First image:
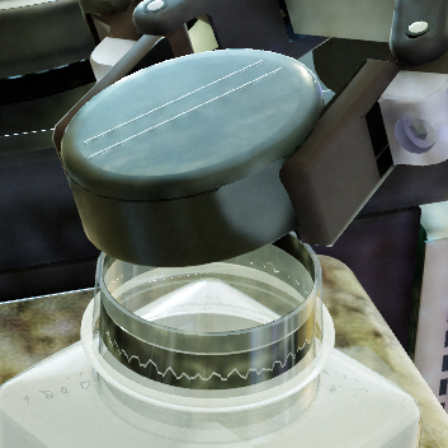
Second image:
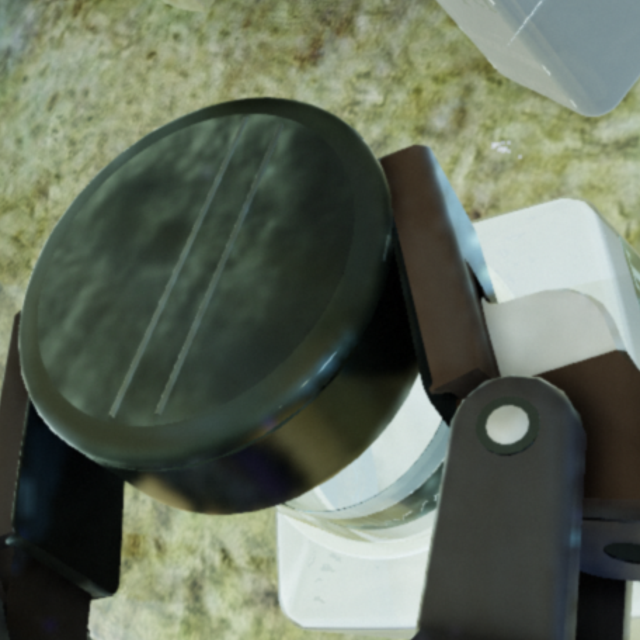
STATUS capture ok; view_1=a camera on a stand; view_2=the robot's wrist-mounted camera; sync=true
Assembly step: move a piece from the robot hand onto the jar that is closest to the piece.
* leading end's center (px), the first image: (209, 192)
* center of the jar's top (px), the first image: (208, 269)
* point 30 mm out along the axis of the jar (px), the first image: (211, 148)
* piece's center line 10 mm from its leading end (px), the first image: (198, 152)
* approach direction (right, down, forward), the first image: [0.02, 0.83, 0.56]
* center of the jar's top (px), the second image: (325, 360)
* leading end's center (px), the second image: (253, 325)
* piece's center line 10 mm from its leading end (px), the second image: (220, 291)
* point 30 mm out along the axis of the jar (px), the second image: (203, 303)
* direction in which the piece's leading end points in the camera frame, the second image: [0.45, 0.57, 0.69]
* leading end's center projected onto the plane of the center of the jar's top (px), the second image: (326, 360)
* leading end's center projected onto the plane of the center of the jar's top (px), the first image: (207, 268)
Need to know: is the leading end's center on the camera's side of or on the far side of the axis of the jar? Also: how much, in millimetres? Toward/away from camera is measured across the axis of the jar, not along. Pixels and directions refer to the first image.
0.2 mm to the far side
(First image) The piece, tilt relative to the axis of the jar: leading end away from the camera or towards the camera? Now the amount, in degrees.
0.4 deg towards
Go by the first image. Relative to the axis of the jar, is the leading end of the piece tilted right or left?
right
